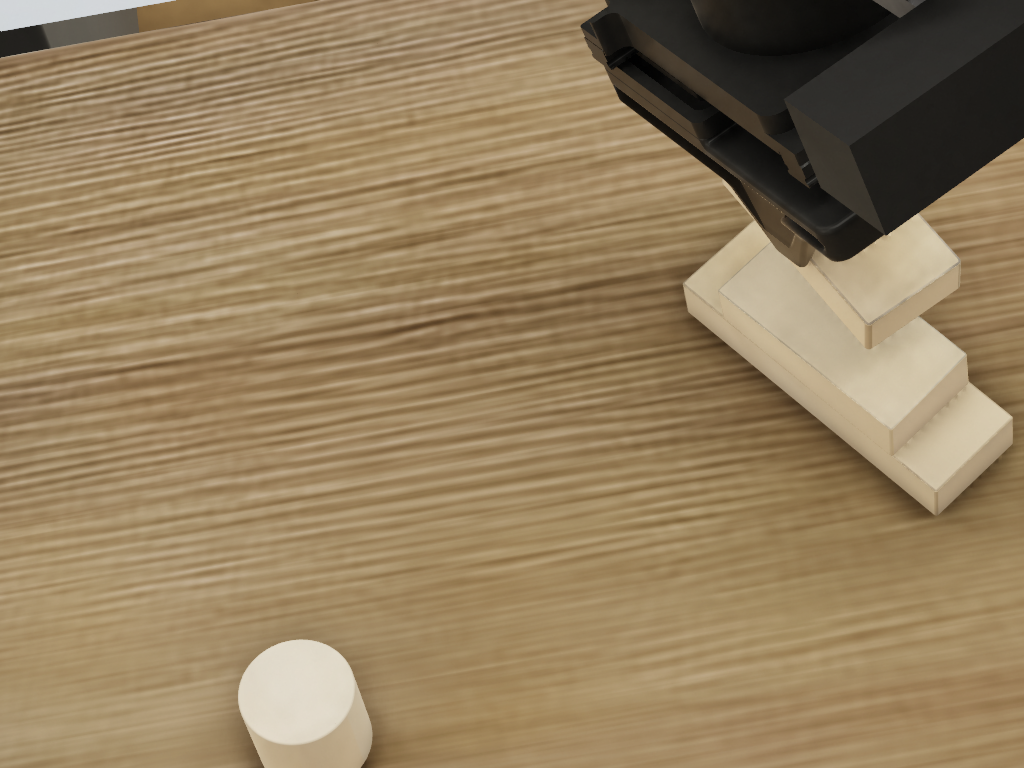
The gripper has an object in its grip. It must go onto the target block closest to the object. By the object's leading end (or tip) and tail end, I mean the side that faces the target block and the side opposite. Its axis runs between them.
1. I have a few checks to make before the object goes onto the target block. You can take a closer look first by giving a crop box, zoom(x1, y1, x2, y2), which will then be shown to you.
zoom(574, 60, 1024, 510)
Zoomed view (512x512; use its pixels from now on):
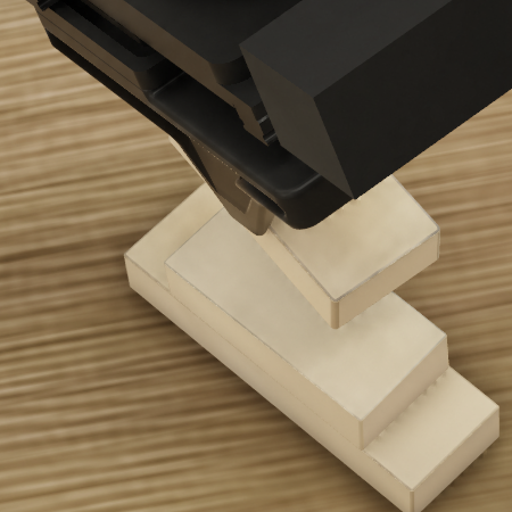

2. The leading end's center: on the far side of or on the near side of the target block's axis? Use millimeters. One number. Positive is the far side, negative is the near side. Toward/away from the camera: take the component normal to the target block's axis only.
11.5

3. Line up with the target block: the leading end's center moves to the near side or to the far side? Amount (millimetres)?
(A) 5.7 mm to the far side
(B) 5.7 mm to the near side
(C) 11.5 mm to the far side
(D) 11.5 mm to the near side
D

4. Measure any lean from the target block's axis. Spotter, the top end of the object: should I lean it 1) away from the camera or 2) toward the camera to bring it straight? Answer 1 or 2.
1

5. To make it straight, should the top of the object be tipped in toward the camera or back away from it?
It should be tipped 4 degrees back away from the camera.

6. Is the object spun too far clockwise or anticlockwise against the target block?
clockwise

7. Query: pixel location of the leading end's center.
(302, 197)

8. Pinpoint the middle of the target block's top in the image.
(305, 298)

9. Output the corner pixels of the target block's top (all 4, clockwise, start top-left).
(160, 262), (251, 178), (451, 335), (360, 422)

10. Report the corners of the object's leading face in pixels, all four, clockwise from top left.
(167, 139), (272, 67), (441, 257), (334, 332)

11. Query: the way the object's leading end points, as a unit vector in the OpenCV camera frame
[0.07, 0.42, 0.90]

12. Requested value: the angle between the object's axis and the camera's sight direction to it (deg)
27 degrees

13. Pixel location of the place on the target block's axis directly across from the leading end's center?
(300, 242)

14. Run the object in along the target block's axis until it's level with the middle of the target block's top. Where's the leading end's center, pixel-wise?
(307, 254)

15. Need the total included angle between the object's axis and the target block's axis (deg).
5 degrees
